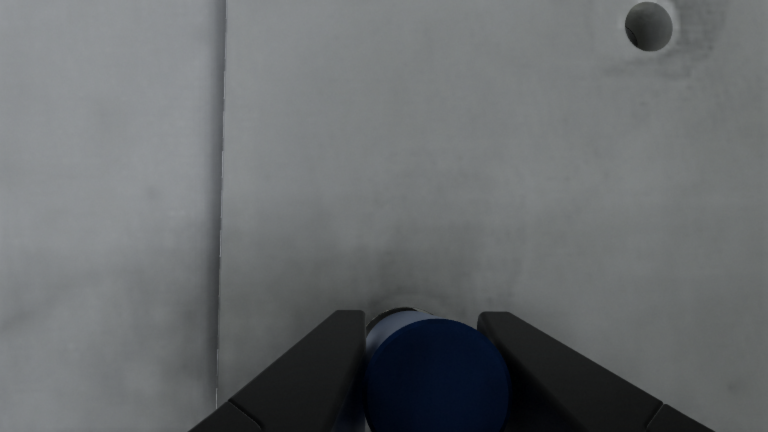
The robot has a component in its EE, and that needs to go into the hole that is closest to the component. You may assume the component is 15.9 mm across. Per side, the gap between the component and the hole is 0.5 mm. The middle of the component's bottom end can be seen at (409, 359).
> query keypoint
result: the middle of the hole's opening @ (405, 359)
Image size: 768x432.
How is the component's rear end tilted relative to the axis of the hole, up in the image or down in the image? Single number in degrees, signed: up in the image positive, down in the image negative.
+2
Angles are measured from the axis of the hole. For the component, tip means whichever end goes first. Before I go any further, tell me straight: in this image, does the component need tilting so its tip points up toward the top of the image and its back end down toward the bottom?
Yes
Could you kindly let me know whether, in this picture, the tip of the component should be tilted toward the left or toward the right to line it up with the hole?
The tip should be tilted toward the left.
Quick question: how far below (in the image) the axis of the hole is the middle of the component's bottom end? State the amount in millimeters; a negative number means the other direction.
-0.2
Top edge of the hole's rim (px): (405, 307)
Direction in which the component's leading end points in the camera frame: [-0.03, 0.10, 0.99]
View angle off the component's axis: 6°
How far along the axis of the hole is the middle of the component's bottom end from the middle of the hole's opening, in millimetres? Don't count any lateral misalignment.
Hard to tell when looking along the axis: probably 0 to 11 mm. A look from the side would settle it.
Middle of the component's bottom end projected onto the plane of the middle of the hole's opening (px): (407, 357)
